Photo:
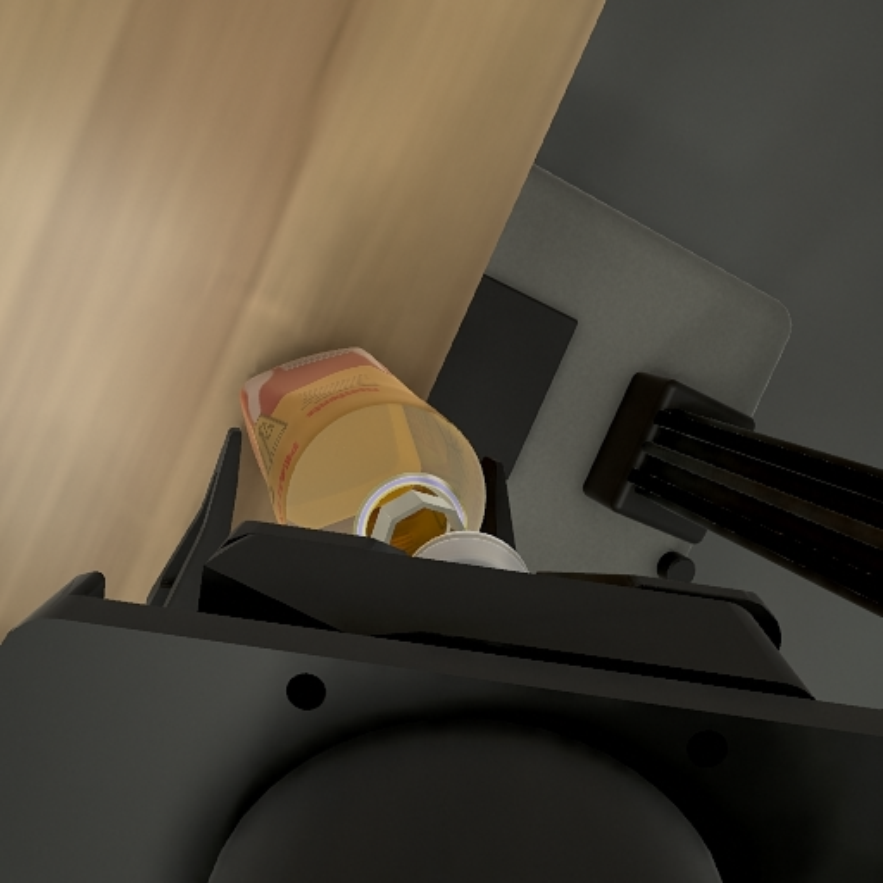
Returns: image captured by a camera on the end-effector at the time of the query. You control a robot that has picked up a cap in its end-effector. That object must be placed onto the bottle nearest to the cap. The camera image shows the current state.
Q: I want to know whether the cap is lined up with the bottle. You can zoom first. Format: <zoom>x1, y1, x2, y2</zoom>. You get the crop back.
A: <zoom>320, 480, 550, 710</zoom>
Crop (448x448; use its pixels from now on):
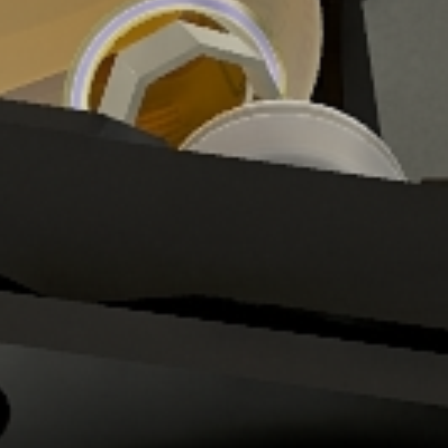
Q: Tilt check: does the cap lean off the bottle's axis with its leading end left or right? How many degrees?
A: right, 18°
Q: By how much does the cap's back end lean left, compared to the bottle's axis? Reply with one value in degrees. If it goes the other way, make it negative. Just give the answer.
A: +18
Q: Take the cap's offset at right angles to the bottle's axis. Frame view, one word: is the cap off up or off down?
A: down
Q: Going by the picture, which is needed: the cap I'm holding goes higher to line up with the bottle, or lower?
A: higher
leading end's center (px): x=283, y=223
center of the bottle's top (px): x=205, y=130
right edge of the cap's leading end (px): x=415, y=225
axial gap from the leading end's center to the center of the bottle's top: 32 mm
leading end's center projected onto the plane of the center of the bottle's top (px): x=207, y=135
